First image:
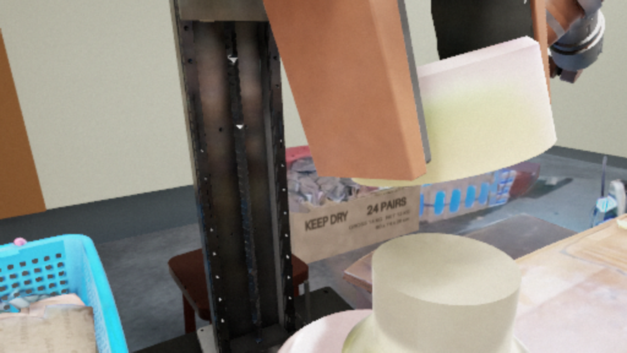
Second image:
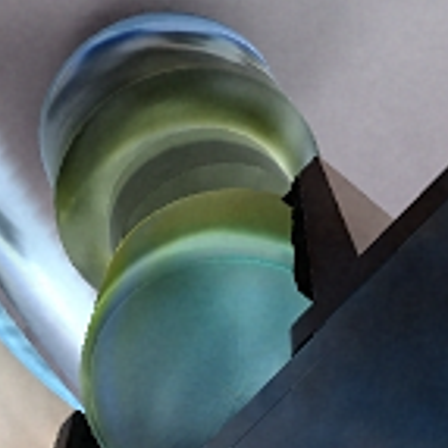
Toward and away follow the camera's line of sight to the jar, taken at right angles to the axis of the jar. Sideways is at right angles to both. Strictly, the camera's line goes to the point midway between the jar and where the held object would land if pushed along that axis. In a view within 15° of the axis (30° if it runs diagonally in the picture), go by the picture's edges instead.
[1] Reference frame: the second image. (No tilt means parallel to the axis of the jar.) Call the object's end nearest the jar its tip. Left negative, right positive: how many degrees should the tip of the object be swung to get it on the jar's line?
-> -12°
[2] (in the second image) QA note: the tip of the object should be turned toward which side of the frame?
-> Left
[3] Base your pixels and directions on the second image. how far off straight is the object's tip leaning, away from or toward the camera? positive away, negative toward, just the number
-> +8°
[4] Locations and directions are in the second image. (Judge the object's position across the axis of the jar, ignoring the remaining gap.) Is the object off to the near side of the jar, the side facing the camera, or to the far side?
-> near
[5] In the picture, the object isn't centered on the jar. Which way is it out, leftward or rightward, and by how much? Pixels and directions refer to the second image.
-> Leftward, 0.6 mm
